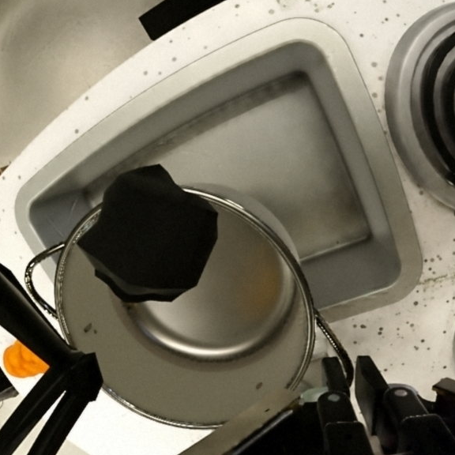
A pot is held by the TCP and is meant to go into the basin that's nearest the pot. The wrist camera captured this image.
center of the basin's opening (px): (193, 234)
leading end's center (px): (204, 278)
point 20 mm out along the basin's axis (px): (183, 246)
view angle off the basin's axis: 26°
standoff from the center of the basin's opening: 15.9 mm
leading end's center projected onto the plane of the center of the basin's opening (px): (210, 267)
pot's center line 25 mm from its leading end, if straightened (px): (192, 298)
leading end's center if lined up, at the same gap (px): (185, 244)
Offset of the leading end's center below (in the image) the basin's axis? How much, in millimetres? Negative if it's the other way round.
22.4
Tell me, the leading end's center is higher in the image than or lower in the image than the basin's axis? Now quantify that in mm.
22.4 mm lower
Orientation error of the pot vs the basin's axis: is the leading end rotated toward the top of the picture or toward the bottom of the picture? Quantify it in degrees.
4° down
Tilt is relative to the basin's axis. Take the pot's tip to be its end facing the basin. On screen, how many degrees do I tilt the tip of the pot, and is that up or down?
4°, up
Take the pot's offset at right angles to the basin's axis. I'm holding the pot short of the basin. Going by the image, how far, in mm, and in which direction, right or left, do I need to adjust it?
8.8 mm, left
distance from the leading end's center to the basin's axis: 24.0 mm
